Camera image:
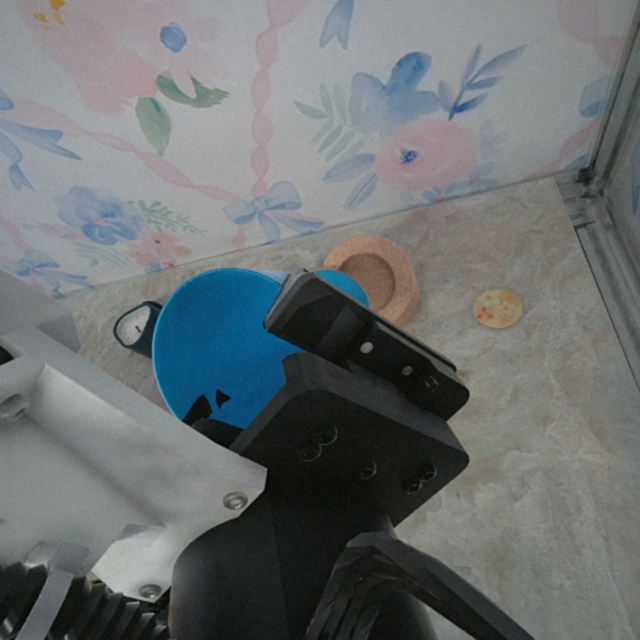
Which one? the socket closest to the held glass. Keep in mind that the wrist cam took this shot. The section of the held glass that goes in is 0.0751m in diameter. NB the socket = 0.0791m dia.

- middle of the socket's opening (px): x=364, y=283
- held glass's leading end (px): x=327, y=313
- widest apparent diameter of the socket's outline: 62 px
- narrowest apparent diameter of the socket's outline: 60 px
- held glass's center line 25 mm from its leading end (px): x=319, y=317
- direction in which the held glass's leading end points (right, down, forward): [0.27, -0.14, 0.95]
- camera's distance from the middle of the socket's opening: 46.9 cm
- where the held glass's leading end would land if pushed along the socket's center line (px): x=368, y=291
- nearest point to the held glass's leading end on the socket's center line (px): x=320, y=302
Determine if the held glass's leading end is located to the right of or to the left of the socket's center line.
right
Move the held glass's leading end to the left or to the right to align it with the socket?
left
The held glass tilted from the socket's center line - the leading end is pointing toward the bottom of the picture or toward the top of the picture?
down
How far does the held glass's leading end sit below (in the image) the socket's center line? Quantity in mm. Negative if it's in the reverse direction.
+9
